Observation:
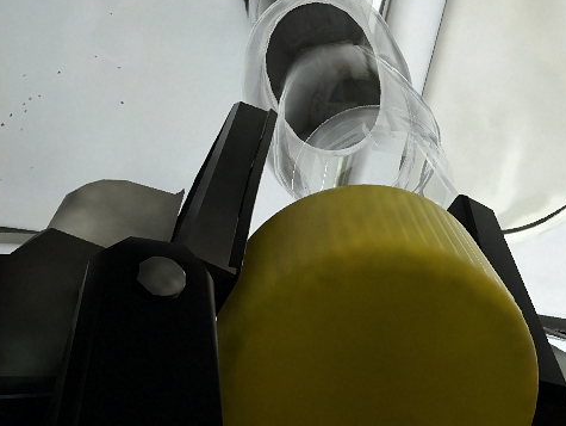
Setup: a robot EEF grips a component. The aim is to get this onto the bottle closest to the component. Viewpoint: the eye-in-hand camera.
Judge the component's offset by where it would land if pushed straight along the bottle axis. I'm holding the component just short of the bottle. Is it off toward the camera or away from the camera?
It's off toward the camera.

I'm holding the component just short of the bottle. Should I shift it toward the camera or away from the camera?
I should shift it away from the camera.

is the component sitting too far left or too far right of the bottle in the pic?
too far left

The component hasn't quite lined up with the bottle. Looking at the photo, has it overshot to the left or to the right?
It has overshot to the left.
